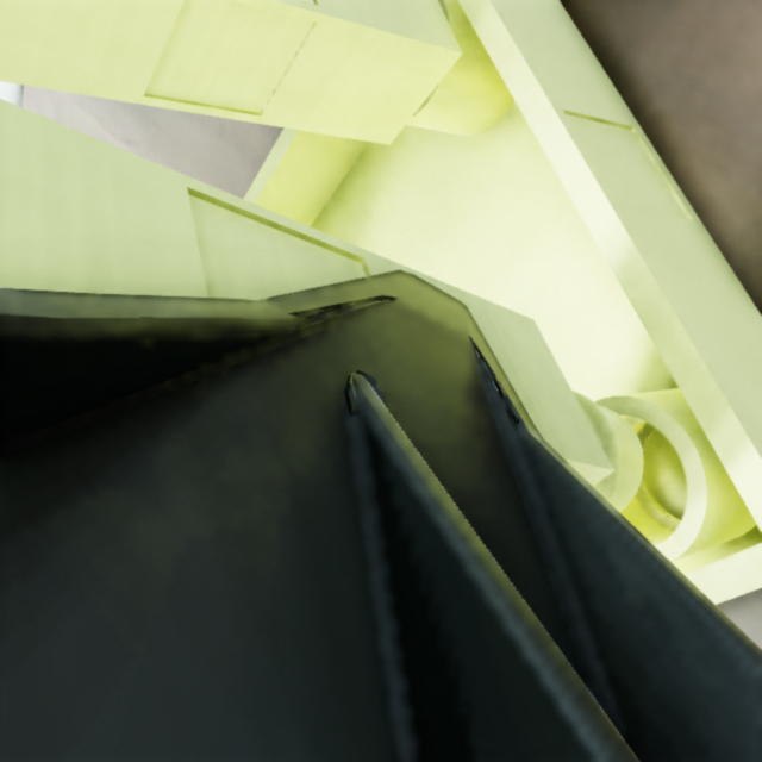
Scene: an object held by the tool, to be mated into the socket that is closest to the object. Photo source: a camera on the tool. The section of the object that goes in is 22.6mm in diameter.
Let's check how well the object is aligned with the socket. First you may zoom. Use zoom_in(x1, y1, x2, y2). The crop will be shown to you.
zoom_in(452, 300, 762, 610)
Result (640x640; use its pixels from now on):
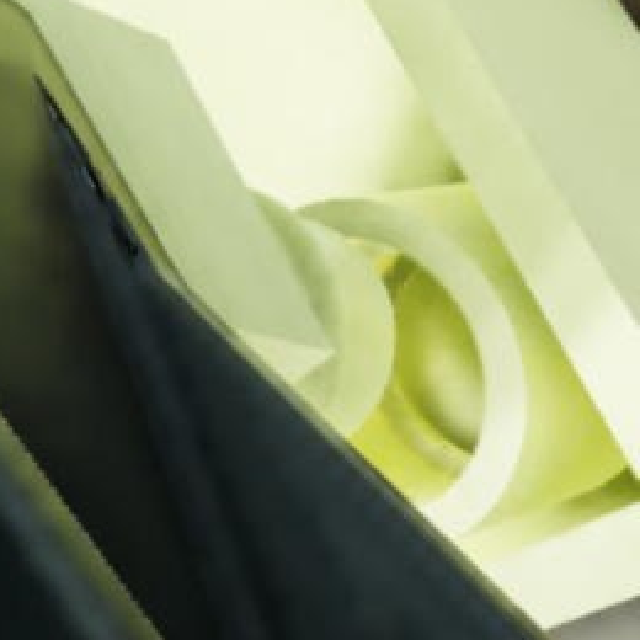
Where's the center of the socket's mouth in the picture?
(356, 376)
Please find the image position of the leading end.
(296, 342)
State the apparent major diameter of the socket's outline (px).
285 px
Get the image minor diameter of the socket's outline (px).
231 px
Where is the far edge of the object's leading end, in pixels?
(200, 362)
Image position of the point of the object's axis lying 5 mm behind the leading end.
(262, 334)
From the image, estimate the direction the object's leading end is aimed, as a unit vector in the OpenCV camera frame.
[0.76, 0.21, 0.62]
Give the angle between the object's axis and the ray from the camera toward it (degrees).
35.0 deg
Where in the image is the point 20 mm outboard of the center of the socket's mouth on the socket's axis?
(212, 411)
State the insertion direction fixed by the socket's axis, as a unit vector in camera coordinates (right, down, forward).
[0.79, -0.06, 0.62]
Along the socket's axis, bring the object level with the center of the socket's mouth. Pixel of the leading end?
(332, 334)
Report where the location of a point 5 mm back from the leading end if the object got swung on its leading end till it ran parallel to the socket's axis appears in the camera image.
(260, 349)
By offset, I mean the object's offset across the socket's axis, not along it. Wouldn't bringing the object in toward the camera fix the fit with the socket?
Yes
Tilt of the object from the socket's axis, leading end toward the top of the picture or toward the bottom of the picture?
down
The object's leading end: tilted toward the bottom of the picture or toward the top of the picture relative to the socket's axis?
down
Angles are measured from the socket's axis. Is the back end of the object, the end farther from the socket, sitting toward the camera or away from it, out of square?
Toward the camera
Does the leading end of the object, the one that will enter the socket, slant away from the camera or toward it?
away
